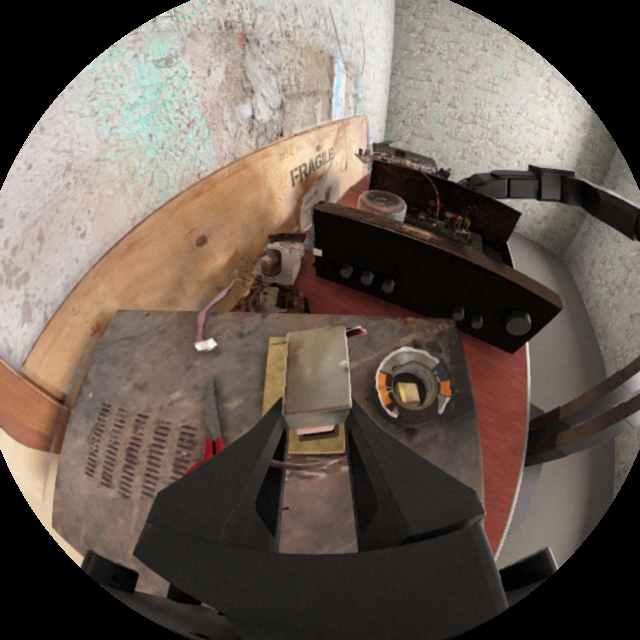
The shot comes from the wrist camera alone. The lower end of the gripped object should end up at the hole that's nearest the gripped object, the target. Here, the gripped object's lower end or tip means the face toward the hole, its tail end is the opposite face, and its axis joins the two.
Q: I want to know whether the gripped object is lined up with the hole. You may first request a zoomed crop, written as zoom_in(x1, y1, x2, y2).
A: zoom_in(260, 340, 390, 470)
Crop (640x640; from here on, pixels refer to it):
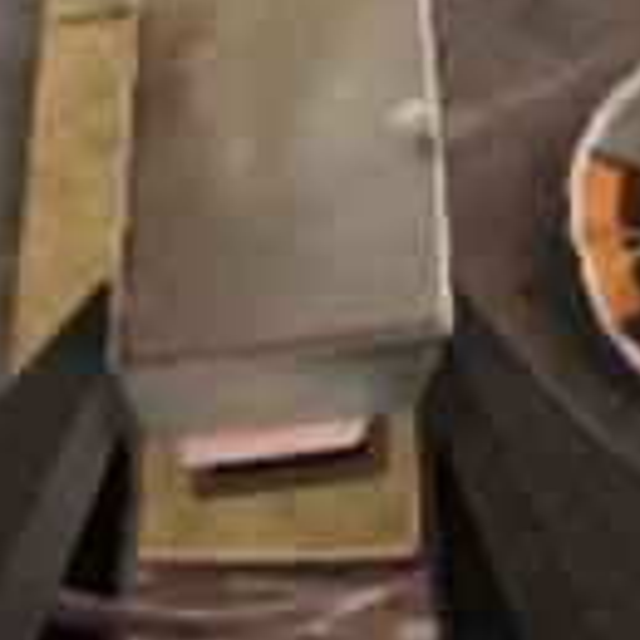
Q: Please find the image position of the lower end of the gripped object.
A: [271, 316]
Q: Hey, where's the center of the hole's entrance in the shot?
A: [289, 340]
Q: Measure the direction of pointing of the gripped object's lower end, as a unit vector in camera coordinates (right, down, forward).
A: [0.00, 0.62, 0.79]
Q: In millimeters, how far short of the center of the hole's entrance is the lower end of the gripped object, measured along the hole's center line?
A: Can't tell exactly from nearly end-on: about 13 to 31 mm. A look from the side would settle it.
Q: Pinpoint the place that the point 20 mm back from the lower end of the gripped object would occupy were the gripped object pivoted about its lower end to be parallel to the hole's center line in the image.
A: [268, 266]
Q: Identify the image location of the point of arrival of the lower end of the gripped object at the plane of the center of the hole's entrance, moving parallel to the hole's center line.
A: [273, 363]
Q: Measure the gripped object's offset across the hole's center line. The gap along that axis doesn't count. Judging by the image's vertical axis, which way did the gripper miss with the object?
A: Down
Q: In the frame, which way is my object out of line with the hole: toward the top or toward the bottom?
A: bottom
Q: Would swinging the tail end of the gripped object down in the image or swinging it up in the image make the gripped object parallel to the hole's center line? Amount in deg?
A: 2° down
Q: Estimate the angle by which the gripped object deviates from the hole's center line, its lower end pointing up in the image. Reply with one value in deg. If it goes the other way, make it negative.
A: -2
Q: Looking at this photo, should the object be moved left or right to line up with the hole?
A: It should be moved right.
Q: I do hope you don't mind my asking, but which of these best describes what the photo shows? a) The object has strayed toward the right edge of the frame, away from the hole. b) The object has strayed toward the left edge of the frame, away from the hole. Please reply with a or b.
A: b
